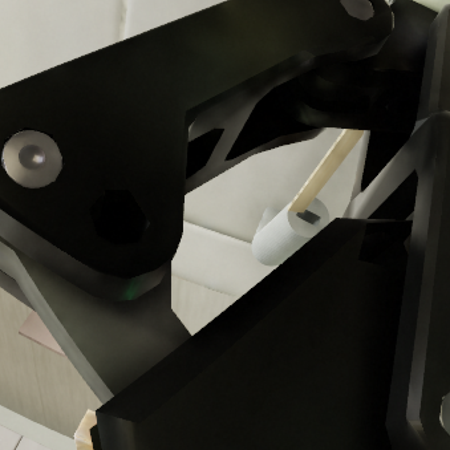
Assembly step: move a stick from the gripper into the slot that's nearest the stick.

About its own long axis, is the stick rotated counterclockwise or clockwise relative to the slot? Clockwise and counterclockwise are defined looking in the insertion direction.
counterclockwise
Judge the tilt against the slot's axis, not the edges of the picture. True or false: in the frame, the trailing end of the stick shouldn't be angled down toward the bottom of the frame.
False
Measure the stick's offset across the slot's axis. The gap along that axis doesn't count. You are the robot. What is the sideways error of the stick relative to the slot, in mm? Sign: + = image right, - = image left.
-5.7 mm
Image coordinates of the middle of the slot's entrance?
(308, 216)
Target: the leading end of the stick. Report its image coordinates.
(295, 210)
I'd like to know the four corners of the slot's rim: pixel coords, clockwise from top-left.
(300, 205), (321, 217), (316, 227), (295, 215)
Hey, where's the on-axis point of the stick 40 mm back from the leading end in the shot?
(343, 146)
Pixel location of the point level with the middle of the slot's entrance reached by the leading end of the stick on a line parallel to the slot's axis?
(292, 213)
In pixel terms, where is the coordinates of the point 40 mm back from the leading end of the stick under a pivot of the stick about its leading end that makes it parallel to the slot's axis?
(337, 172)
